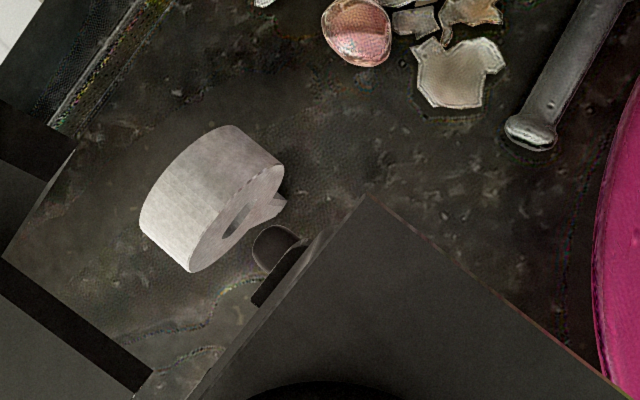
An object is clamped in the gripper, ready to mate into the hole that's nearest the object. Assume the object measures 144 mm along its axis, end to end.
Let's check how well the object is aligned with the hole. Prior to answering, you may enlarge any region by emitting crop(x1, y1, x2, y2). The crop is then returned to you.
crop(200, 170, 300, 270)
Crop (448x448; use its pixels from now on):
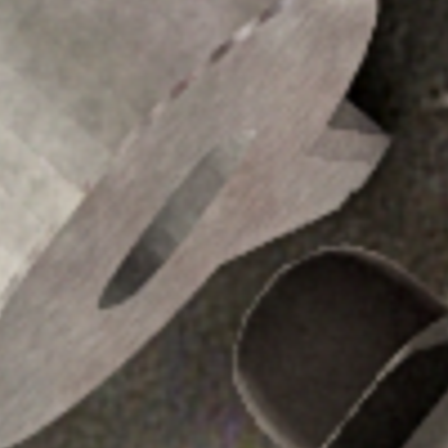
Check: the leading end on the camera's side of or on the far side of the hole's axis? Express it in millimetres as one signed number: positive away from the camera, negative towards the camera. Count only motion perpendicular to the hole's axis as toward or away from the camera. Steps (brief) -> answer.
Leading end at (268, 291), hole at (176, 219)
Gap along the axis ≈ 11.8 mm
Pushed straight in, it lands at (170, 209)
Its miss has a component of 11.6 px towards the camera
Scale that way ≈ 2.55 px/mm
Offset = 11.6 / 2.55 = 4.5 mm
Final answer: -4.5
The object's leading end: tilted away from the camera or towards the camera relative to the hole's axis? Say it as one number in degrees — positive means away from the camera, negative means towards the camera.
1
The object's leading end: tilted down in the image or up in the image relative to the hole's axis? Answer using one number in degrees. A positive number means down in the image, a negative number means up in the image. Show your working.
Leading end at (268, 291)
10 mm back along its center line: (351, 363)
If it were straight, that would be at (351, 363)
The difference has a component of 0.9 px down in the image
At about 11.28 px/mm, that's 0.9 / 11.28 = 0.1 mm
Its rear end leans asin(0.1 / 10) = 1° that way, so its leading end points up in the image
Final answer: -1
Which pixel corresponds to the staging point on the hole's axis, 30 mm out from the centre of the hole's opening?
(421, 427)
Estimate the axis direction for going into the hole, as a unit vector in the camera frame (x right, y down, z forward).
[-0.77, -0.63, 0.12]
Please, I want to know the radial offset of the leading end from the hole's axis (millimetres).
4.6 mm
